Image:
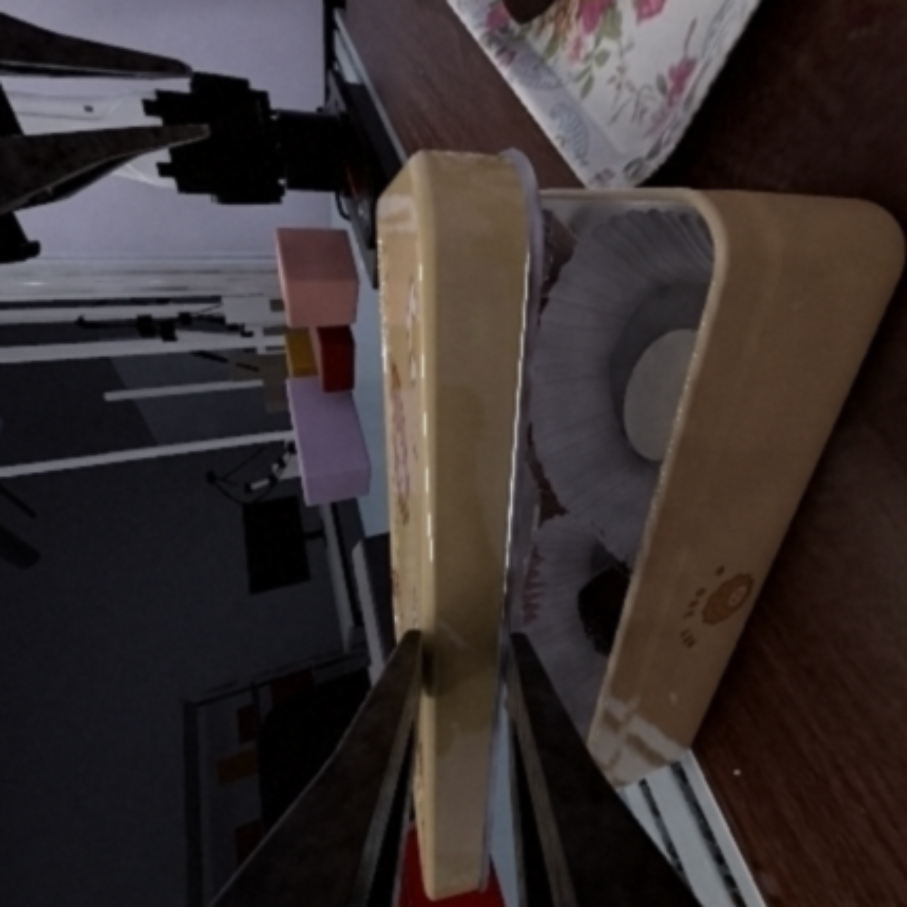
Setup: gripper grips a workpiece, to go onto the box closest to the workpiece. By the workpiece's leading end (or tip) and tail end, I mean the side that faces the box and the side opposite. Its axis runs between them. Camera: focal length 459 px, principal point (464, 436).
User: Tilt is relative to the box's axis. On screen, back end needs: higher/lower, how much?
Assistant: Lower, 6°
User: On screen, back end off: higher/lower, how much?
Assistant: Higher, 6°
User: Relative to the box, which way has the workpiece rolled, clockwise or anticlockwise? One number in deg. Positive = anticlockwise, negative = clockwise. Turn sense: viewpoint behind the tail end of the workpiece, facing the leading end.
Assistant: 4
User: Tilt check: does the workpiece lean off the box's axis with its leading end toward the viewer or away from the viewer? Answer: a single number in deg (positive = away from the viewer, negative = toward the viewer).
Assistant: -8
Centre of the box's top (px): (510, 503)
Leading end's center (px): (451, 520)
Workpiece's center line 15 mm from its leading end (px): (404, 525)
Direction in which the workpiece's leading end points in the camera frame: [0.98, -0.06, 0.21]
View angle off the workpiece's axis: 80°
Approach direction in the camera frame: [0.92, -0.14, 0.36]
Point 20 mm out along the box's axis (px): (455, 516)
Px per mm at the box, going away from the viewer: 1.2
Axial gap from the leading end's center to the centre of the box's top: 21.5 mm
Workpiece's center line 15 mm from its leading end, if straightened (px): (406, 530)
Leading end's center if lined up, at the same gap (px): (451, 516)
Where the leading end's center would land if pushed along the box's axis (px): (509, 507)
